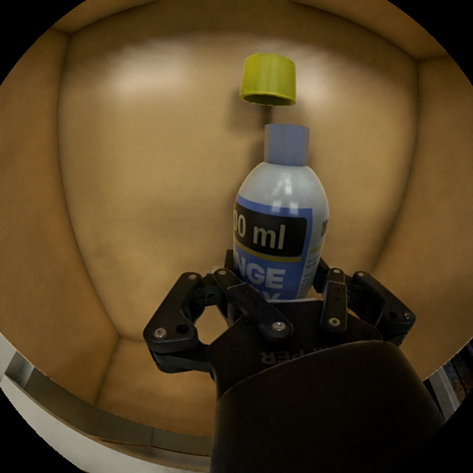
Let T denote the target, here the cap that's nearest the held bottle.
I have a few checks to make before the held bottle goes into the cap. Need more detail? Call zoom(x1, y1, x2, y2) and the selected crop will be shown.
zoom(180, 40, 390, 250)
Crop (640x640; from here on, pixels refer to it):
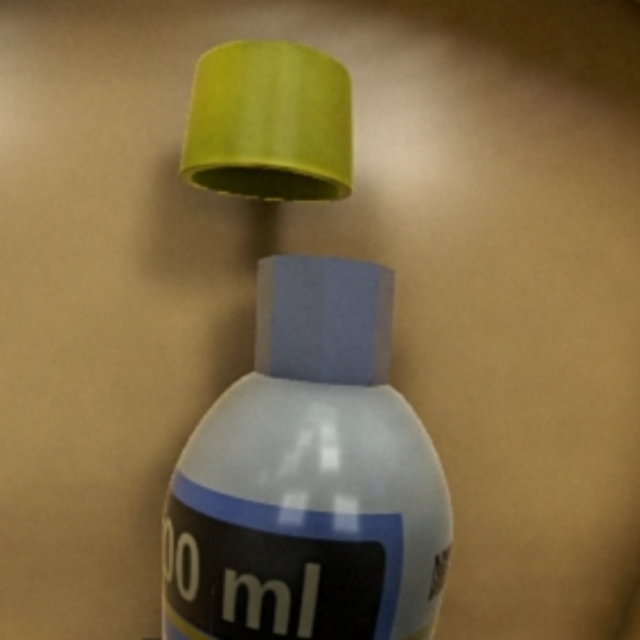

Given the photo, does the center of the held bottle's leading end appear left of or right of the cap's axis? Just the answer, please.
right

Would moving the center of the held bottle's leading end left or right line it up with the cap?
left

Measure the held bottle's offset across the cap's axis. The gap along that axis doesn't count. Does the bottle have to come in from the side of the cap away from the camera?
Yes

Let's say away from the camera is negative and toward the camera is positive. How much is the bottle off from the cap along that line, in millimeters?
-5.7 mm

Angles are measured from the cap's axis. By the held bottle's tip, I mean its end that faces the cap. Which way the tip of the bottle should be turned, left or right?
It should be turned to the right.
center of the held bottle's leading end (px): (326, 263)
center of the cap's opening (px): (265, 184)
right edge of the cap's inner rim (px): (341, 194)
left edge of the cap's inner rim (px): (190, 179)
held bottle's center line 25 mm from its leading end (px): (320, 379)
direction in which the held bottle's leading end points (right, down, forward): [0.01, -0.89, -0.46]
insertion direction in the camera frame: [0.07, -0.87, -0.48]

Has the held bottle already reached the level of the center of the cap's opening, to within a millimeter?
no
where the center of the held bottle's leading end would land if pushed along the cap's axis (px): (332, 198)
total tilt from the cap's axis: 4 degrees
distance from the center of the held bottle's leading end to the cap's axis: 14.6 mm
